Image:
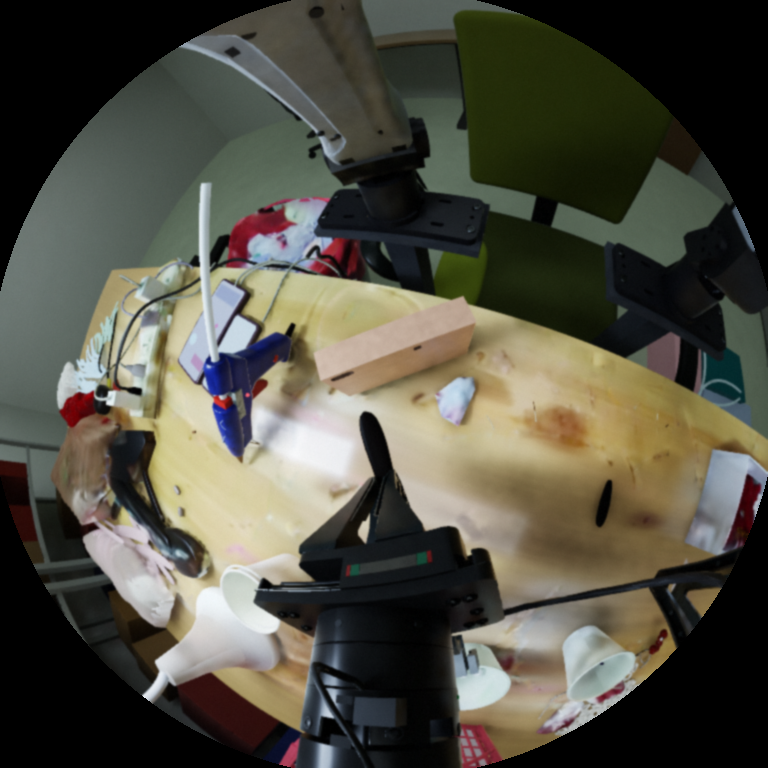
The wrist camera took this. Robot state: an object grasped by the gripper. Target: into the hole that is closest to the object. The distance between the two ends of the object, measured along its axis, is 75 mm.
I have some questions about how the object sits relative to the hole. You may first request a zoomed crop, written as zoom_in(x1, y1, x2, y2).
zoom_in(260, 320, 460, 520)
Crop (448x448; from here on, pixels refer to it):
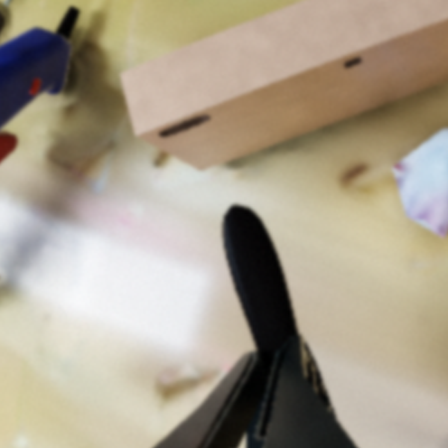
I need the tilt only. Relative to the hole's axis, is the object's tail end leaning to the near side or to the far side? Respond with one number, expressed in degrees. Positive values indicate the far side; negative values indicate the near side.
3
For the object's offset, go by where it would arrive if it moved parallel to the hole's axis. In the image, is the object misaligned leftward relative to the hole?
No
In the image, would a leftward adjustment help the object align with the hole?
Yes
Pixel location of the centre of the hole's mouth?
(184,126)
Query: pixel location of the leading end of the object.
(235,205)
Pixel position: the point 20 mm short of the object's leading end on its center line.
(253,267)
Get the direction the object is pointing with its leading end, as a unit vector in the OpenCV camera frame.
[-0.29, -0.93, 0.22]
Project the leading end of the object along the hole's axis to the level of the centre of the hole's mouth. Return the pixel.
(207,115)
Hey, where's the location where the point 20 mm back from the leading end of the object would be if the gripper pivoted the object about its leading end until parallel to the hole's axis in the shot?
(254,266)
